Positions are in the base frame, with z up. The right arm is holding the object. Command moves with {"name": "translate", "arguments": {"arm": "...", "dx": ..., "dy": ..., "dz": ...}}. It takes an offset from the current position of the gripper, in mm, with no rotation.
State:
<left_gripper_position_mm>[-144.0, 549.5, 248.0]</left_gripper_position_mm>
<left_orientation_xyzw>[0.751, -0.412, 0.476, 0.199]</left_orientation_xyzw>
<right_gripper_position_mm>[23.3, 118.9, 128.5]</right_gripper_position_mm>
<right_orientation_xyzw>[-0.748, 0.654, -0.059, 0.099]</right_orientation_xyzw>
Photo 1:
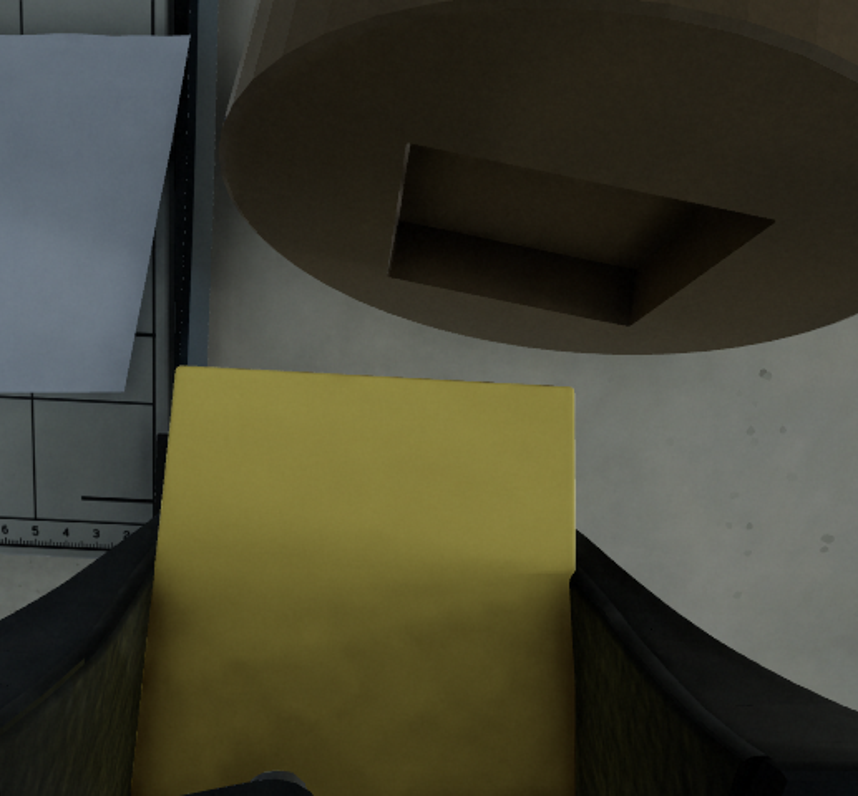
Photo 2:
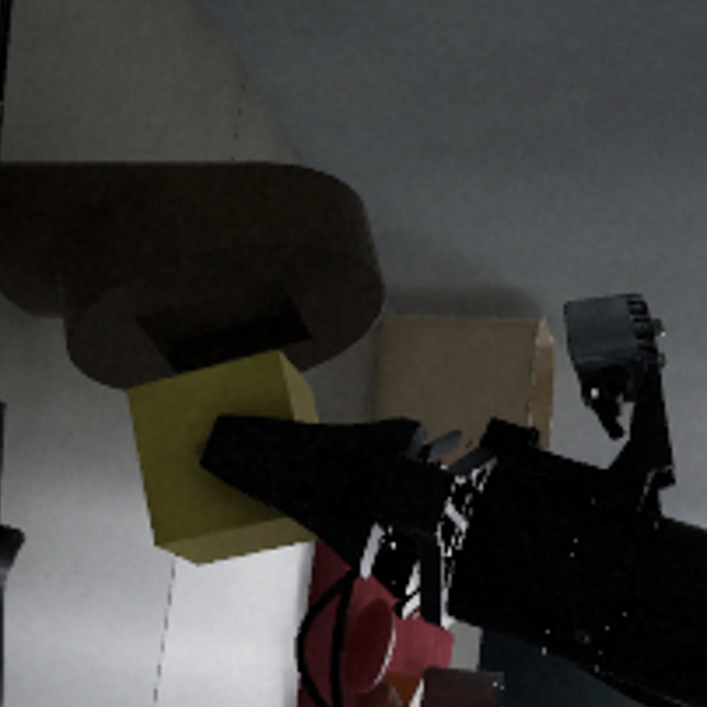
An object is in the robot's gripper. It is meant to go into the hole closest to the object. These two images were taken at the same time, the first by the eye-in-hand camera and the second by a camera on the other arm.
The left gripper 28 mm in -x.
{"name": "translate", "arguments": {"arm": "left", "dx": -28.0, "dy": 0.0, "dz": 0.0}}
